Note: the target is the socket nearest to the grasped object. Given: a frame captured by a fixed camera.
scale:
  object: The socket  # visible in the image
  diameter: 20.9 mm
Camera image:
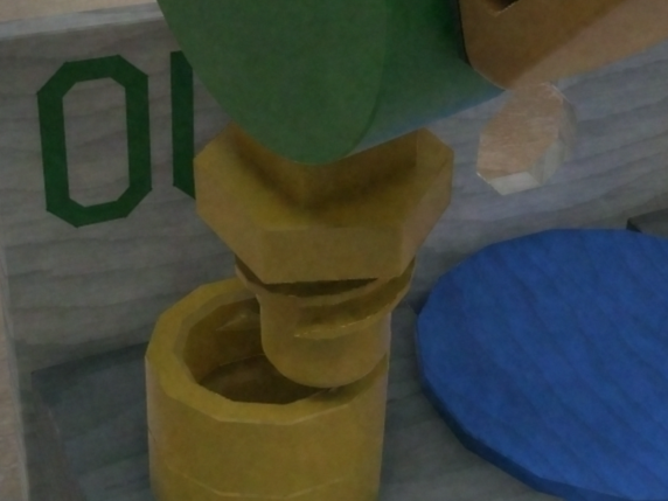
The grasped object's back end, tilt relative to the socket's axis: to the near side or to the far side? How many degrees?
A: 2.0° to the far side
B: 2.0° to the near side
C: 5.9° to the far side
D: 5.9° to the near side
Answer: D

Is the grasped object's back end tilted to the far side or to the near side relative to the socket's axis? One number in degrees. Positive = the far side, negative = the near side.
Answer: -5.9

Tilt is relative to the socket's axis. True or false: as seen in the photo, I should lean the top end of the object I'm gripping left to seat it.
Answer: False

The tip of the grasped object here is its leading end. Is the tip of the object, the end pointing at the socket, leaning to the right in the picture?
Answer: Yes

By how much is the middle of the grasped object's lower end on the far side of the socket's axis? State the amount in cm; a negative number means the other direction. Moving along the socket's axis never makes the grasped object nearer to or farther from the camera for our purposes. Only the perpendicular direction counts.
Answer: -0.60

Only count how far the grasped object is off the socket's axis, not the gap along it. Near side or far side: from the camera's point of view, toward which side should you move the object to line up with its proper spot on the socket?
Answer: Far side

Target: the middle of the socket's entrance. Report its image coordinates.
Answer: (271, 341)

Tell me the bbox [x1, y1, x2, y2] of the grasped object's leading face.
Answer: [264, 306, 387, 392]

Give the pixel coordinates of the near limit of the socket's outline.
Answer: (268, 401)

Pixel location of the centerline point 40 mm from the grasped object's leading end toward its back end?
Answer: (326, 67)

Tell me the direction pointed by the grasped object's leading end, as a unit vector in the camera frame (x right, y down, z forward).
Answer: [-0.10, 0.80, 0.59]

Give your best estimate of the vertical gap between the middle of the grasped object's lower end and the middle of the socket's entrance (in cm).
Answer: 0.39 cm

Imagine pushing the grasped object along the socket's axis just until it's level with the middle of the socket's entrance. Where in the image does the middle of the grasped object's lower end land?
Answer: (325, 373)

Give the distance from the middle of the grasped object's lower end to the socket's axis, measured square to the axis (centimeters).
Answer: 0.88 cm
